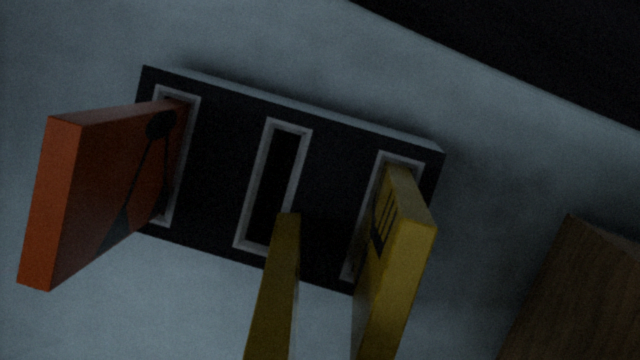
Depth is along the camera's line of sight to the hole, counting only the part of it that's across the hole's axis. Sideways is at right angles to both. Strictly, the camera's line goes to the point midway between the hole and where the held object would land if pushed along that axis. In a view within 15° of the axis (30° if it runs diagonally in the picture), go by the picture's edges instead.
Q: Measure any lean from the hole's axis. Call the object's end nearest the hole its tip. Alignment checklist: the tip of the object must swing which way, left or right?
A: right
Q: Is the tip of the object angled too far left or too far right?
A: Too far left
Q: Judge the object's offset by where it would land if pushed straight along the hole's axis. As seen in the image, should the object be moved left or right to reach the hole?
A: Left
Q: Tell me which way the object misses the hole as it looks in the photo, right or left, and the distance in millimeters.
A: Right, 15 millimeters
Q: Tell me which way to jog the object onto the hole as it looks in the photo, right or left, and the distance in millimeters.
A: Left, 15 millimeters
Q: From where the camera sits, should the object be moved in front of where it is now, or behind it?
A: in front
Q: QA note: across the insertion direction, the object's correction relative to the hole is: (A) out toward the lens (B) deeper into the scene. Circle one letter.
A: A
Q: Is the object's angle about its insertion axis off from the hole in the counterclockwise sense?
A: Yes.
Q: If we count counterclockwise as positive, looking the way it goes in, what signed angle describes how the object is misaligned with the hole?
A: 14°
